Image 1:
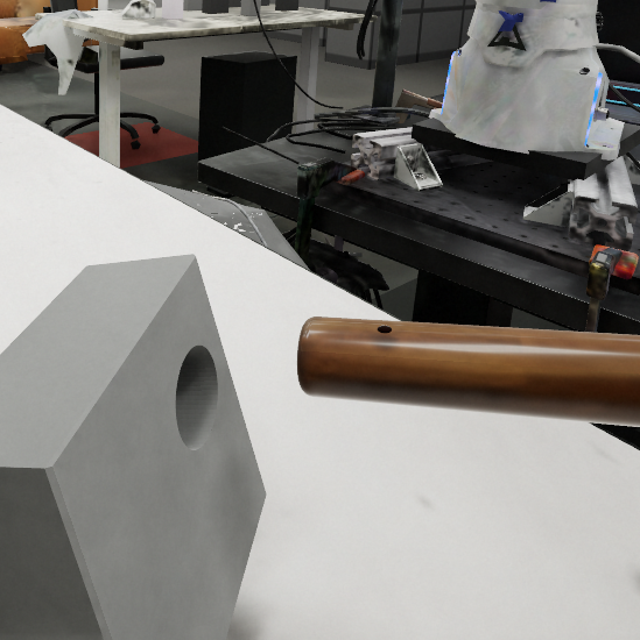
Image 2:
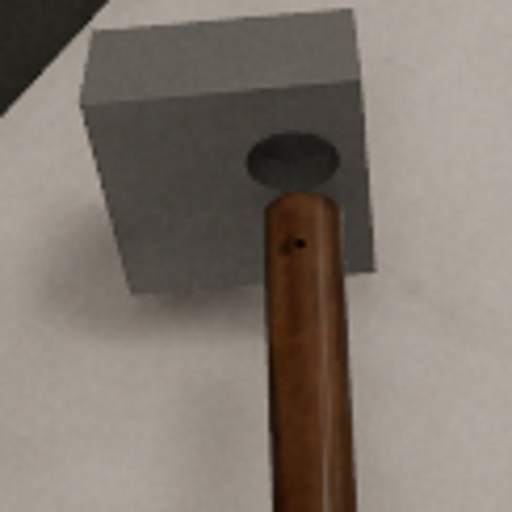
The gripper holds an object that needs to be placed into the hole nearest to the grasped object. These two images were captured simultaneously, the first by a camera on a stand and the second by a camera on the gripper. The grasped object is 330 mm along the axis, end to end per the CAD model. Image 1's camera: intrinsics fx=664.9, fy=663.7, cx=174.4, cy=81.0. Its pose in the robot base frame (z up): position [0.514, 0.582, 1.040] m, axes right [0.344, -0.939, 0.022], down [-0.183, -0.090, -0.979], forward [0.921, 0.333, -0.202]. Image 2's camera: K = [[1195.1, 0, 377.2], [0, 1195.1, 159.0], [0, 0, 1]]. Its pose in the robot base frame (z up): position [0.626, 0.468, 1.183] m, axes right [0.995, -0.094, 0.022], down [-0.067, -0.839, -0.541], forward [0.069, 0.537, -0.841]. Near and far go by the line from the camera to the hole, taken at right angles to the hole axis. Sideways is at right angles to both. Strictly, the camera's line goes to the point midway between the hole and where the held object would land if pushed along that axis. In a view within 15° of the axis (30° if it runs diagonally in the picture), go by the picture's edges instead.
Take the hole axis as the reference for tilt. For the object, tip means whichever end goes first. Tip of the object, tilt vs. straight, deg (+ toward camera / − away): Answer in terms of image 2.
7°
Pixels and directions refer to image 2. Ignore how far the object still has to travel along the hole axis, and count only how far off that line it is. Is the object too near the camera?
Yes
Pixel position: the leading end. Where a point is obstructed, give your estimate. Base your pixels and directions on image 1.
(301, 354)
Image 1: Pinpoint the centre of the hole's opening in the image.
(198, 395)
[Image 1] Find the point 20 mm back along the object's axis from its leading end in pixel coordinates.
(414, 363)
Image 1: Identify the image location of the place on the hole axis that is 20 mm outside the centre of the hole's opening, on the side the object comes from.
(295, 393)
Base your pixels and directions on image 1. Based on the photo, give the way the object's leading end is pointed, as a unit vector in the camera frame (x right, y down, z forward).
[-0.92, 0.08, 0.38]
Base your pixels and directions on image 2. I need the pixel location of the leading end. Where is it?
(302, 205)
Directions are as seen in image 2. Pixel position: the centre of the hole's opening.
(292, 162)
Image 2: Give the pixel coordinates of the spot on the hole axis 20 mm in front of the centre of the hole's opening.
(294, 221)
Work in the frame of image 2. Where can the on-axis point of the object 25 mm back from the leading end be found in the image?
(306, 301)
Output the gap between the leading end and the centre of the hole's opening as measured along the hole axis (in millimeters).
22.4
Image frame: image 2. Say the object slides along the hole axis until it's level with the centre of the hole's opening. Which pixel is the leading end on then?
(299, 138)
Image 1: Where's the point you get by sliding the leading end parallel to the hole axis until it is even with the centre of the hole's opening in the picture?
(192, 358)
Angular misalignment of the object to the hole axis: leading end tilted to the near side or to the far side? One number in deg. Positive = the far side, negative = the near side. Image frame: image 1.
-4
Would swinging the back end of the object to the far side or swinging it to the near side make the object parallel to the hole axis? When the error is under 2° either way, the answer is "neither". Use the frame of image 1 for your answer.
near side
